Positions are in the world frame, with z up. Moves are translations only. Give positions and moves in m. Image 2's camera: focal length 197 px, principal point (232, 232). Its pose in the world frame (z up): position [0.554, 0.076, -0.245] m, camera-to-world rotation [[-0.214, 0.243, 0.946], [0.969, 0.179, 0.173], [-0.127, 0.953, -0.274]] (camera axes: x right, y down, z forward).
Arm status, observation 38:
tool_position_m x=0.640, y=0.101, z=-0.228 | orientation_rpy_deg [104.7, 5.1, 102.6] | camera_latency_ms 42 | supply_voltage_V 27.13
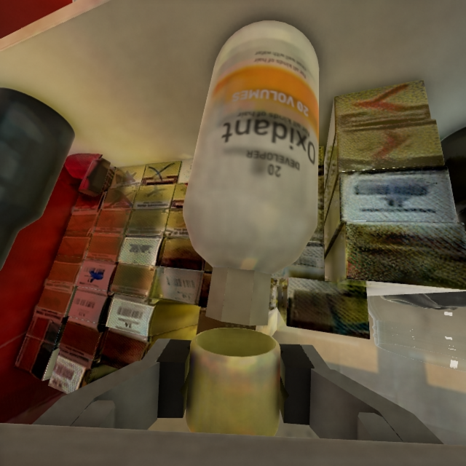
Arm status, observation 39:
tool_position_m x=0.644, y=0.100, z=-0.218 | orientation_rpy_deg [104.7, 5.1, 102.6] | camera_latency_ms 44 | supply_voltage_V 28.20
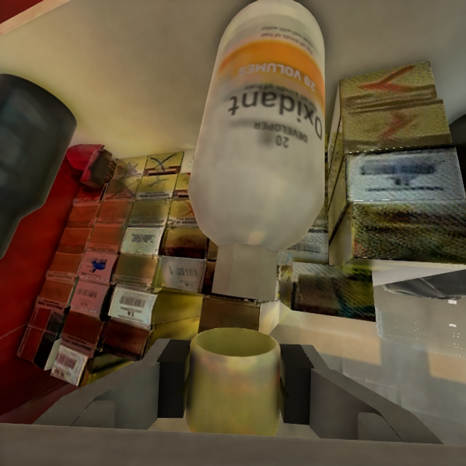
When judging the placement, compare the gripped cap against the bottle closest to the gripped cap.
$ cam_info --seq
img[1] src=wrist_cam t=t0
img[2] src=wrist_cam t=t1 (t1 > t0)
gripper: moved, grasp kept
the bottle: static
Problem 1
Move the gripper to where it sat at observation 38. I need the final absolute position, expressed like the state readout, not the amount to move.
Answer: x=0.640, y=0.101, z=-0.228
